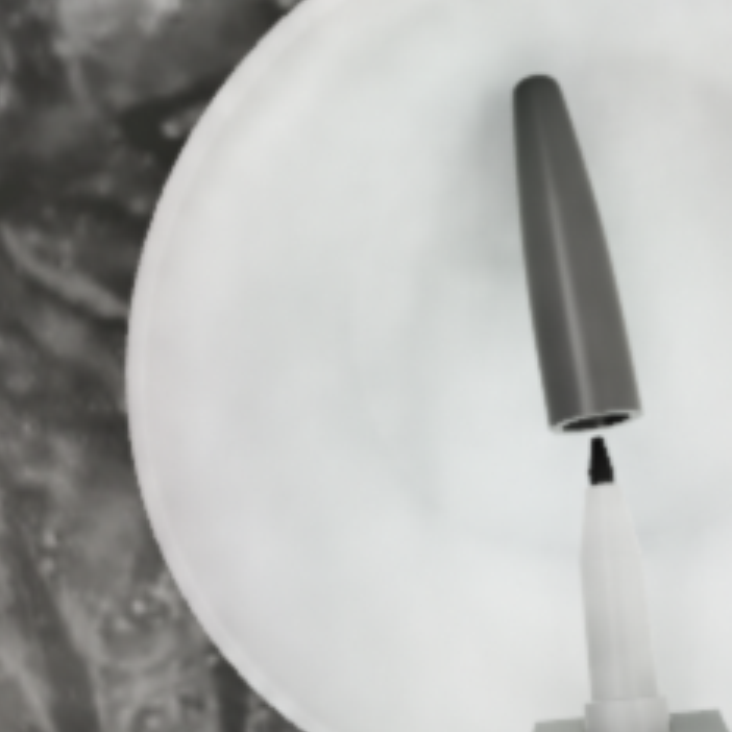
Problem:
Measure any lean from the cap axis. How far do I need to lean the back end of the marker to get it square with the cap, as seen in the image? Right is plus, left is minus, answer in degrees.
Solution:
4.1°

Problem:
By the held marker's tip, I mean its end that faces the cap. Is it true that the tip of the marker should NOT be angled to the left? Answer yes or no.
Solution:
no
